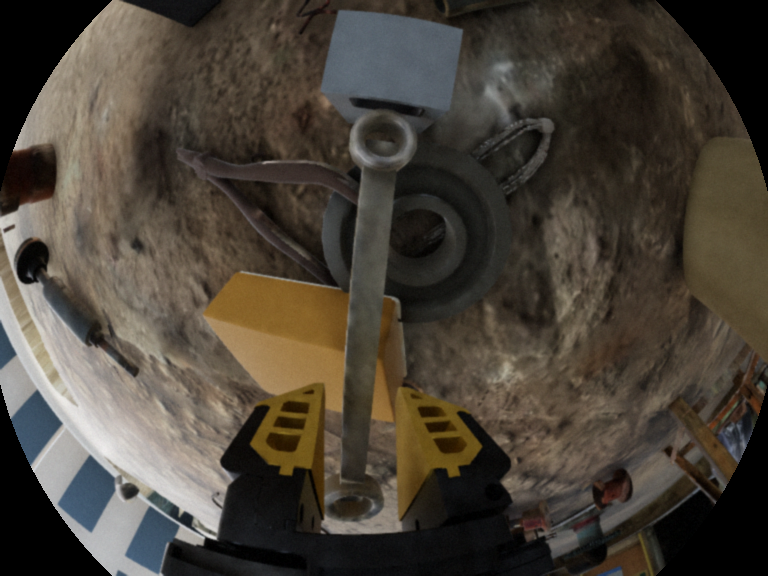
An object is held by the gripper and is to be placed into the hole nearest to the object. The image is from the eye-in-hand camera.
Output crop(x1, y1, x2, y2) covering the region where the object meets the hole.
crop(210, 40, 540, 370)
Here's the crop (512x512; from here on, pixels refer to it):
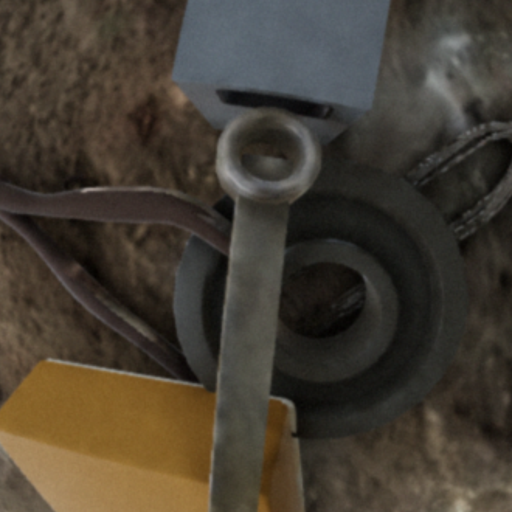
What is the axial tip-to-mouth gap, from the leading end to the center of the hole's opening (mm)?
4.6
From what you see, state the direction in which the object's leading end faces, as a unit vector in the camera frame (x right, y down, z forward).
[0.08, -0.99, -0.15]
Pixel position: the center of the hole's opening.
(274, 104)
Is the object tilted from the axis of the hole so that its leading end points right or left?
left
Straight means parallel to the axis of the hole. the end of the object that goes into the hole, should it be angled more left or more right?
right
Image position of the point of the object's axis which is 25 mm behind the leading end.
(263, 196)
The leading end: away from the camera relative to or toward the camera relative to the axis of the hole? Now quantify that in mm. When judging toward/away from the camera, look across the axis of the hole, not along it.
Hard to tell from this view: probably between 11.0 mm toward and 1.0 mm toward. A closer look or another angle would help.
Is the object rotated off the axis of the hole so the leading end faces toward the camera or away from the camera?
away
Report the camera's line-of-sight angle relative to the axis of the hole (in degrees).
78
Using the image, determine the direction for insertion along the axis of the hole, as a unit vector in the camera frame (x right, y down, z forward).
[0.16, -0.89, -0.43]
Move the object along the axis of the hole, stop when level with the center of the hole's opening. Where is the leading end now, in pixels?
(273, 102)
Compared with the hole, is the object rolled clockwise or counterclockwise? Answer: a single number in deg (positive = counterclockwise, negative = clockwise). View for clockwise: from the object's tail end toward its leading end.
-8
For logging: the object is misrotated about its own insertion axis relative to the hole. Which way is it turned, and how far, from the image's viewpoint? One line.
clockwise 8 degrees
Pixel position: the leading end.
(270, 116)
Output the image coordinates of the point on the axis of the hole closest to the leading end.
(272, 118)
